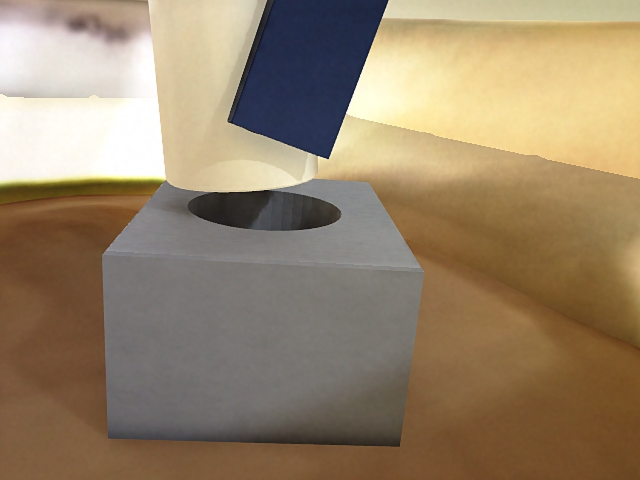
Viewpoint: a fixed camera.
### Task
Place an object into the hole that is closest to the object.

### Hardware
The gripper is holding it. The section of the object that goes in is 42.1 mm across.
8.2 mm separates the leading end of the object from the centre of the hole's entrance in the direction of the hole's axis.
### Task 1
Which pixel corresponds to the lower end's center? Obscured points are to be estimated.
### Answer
(243, 176)
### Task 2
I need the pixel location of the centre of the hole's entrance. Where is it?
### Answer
(265, 207)
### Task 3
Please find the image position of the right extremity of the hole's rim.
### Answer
(341, 211)
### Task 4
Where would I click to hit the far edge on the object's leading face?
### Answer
(245, 164)
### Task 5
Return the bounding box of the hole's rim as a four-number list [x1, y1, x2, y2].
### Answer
[187, 189, 341, 230]
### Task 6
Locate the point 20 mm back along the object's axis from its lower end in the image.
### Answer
(238, 103)
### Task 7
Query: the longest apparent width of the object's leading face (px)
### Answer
152 px
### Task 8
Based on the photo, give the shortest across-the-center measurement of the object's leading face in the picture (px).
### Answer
28 px
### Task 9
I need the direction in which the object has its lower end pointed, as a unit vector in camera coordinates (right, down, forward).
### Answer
[0.02, 0.96, 0.29]
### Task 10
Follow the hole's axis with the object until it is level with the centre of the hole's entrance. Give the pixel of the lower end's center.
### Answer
(241, 205)
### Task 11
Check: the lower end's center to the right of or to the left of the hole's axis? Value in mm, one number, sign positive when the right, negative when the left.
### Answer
-6.7
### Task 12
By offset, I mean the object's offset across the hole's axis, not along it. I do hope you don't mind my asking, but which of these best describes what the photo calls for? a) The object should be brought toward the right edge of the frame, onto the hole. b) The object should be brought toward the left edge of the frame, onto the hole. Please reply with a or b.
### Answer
a
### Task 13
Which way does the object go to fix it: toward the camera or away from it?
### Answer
Toward the camera, 1.8 mm.
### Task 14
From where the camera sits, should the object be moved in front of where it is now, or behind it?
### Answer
in front
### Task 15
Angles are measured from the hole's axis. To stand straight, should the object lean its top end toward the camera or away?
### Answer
toward
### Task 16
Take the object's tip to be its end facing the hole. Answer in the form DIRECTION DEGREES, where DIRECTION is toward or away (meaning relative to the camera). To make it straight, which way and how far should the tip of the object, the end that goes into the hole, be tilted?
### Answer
away 2
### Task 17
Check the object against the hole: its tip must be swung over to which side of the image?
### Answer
Left
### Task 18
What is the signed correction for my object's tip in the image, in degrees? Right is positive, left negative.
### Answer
-6°
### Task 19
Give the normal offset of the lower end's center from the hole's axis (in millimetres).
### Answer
7.0 mm
